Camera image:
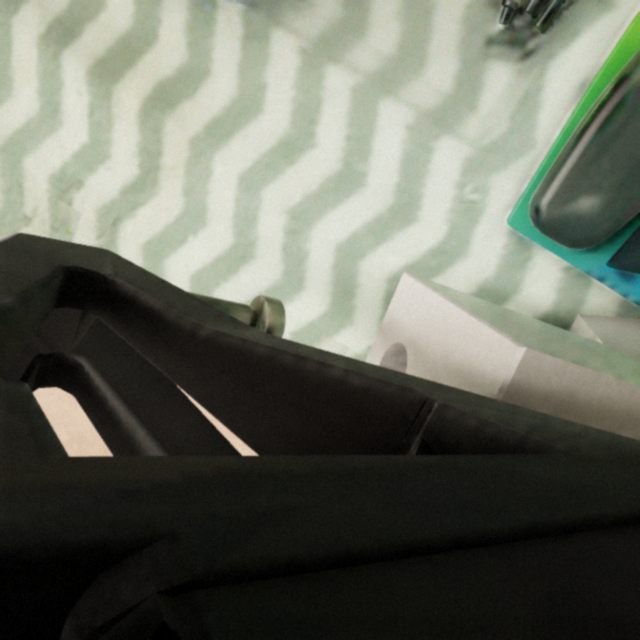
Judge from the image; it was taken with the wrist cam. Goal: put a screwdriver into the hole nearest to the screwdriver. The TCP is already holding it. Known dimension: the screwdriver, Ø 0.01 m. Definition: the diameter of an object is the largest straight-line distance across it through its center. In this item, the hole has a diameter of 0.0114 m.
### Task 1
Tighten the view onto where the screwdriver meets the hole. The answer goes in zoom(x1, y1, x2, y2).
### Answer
zoom(170, 230, 440, 500)
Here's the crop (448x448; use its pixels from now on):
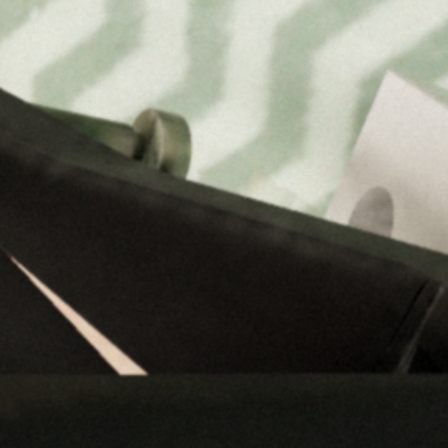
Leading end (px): (174, 160)
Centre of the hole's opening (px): (367, 233)
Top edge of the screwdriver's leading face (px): (184, 115)
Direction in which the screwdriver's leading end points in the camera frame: [0.84, 0.18, 0.51]
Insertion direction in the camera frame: [0.90, 0.29, 0.33]
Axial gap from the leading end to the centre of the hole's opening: 24 mm
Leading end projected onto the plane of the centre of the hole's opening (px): (368, 219)
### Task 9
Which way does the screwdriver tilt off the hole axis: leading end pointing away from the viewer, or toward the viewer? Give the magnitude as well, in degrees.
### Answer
11° away
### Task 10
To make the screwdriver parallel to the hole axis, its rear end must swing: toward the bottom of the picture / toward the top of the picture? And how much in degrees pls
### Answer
5° up
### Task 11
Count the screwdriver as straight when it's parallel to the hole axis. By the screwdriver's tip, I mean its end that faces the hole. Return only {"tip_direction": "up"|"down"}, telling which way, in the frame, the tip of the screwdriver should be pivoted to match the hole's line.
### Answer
{"tip_direction": "down"}
